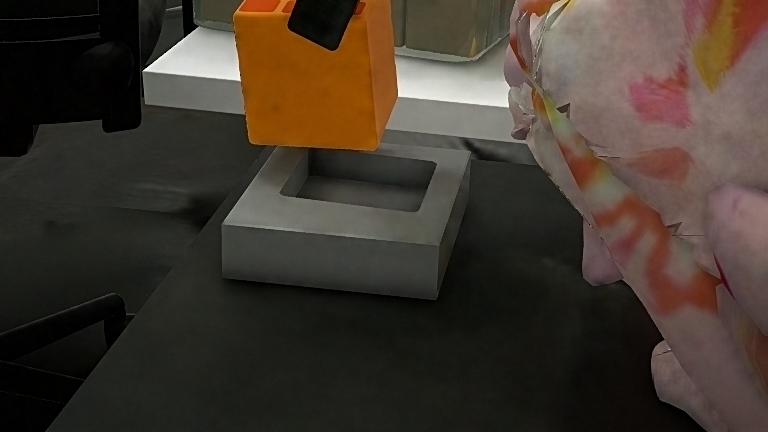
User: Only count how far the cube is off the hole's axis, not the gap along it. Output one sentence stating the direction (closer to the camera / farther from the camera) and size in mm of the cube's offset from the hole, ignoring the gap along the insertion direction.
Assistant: The cube is 24.9 mm farther from the camera.

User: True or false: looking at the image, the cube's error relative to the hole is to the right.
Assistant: False

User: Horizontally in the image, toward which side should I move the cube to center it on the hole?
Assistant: The right.

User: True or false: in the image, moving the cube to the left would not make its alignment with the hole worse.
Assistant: False

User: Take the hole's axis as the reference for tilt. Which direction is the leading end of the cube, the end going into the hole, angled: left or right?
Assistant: right

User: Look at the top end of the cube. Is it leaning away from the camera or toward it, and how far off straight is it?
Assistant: Toward the camera, 4 degrees

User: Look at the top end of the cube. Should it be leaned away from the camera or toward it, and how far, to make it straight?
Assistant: Away from the camera, 4 degrees

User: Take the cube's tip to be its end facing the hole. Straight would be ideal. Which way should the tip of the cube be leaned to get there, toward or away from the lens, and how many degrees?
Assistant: Toward the lens, 4°
